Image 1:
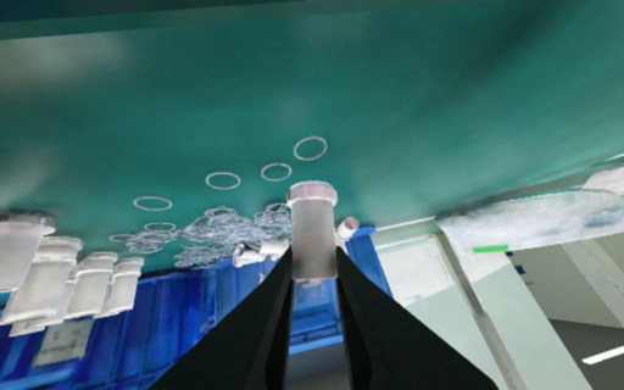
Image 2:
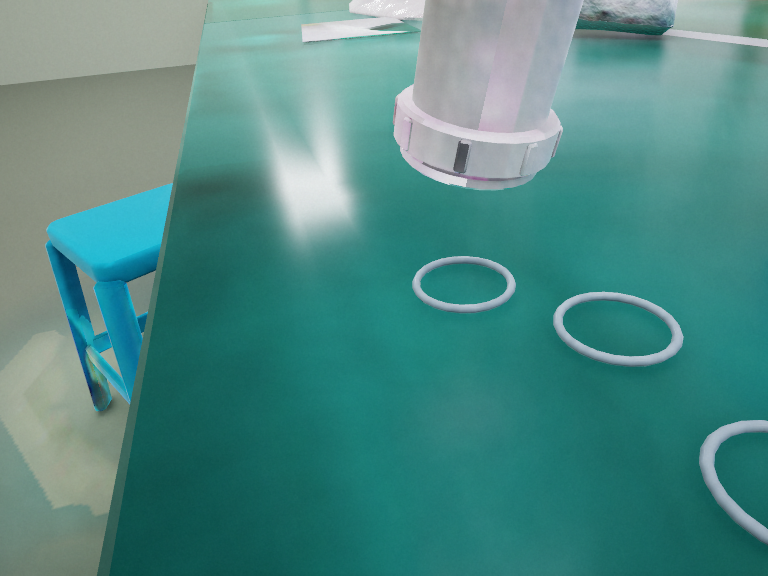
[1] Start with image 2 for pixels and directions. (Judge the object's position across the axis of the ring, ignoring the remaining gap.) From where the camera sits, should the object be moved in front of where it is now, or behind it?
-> behind
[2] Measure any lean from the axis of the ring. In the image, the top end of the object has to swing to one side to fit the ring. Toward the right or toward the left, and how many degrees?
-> Toward the left, 10.6°
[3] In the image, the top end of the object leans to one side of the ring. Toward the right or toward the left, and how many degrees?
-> Toward the right, 10.6°
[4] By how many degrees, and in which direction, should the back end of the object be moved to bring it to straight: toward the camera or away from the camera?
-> 5.9°, away from the camera
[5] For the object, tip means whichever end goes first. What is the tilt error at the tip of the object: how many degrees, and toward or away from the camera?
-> 5.9° away from the camera
